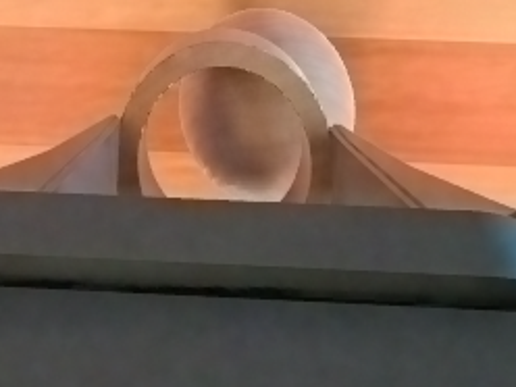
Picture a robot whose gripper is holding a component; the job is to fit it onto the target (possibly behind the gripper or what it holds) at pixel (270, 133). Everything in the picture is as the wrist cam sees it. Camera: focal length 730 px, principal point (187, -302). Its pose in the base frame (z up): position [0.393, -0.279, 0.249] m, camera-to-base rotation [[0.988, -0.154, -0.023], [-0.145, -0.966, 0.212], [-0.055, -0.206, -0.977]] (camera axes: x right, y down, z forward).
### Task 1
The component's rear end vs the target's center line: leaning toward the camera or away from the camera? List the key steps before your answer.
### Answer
If it were straight, the component would be seen about 19° from end-on
It's seen about 15° from end-on
Its rear end leans 19 - 15 = 4° toward the camera, so its leading end points away from the camera
Final answer: toward

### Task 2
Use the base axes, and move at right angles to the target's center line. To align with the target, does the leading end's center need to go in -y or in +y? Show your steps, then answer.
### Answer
Move right ≈ 9.7 mm, along [1.00, -0.09, 0.00]
Move away from the camera ≈ 1.0 mm, along [-0.09, -1.00, 0.00]
y: 9.7 × -0.09 + 1.0 × -1.0 = -1.9 mm
Final answer: -y

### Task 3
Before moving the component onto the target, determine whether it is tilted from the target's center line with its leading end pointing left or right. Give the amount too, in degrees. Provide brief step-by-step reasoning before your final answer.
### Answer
Leading end at (223, 136)
10 mm back along its center line: (223, 151)
If it were straight, that would be at (223, 155)
The difference has a component of 0.8 px right
At about 5.2 px/mm, that's 0.8 / 5.2 = 0.2 mm
Its rear end leans asin(0.2 / 10) = 1° that way, so its leading end points left
Final answer: left, 1 degree

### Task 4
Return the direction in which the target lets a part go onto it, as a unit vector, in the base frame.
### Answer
[0.00, 0.00, -1.00]

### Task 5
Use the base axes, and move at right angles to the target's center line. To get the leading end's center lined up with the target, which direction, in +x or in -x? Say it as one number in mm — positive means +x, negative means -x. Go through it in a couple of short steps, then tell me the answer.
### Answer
Move right ≈ 9.7 mm, along [1.00, -0.09, 0.00]
Move away from the camera ≈ 1.0 mm, along [-0.09, -1.00, 0.00]
x: 9.7 × 1.0 + 1.0 × -0.09 = 9.6 mm
Final answer: 9.6

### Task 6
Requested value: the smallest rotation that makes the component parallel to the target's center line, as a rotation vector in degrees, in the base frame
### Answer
[4, -1, 0]

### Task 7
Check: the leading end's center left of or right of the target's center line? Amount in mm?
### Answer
left, 9.7 mm

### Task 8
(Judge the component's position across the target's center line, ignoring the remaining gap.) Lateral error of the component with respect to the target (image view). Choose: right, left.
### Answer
Left

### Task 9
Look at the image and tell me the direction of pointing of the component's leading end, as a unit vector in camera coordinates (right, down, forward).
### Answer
[0.04, 0.27, 0.96]

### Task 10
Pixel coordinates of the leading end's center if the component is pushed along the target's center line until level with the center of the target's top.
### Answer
(223, 130)
